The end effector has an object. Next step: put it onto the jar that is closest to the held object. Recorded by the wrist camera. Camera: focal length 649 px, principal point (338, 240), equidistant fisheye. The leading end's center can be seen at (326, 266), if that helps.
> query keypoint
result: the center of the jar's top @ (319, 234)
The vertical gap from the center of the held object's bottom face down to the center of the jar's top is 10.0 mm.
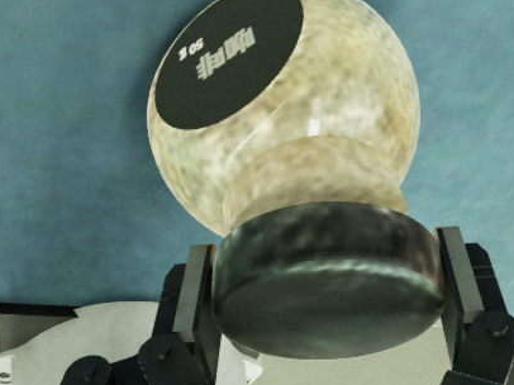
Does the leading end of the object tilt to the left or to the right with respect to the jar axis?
right
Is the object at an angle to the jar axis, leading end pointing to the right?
yes
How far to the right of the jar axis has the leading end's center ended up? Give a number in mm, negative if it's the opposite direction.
-0.5
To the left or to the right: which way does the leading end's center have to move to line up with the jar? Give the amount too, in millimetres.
right, 0.5 mm
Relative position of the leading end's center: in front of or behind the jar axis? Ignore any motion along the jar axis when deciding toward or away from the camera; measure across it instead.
behind
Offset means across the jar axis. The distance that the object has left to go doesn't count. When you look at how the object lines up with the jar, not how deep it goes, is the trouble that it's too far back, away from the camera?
Yes
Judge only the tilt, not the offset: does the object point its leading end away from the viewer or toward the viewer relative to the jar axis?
toward
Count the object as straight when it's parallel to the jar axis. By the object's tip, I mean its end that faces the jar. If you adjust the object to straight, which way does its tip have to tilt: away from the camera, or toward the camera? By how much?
Away from the camera, 3 degrees
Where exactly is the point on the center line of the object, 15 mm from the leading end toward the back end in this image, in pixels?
(329, 313)
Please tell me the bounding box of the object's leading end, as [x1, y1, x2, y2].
[213, 200, 438, 315]
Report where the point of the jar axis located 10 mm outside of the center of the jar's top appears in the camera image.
(327, 262)
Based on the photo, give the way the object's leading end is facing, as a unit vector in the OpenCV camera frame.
[-0.06, -0.85, 0.53]
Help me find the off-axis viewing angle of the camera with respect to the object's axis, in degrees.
60 deg
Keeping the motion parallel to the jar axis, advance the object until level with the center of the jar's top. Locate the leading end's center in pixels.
(318, 239)
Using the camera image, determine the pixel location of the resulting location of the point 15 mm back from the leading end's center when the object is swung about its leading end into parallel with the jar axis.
(339, 310)
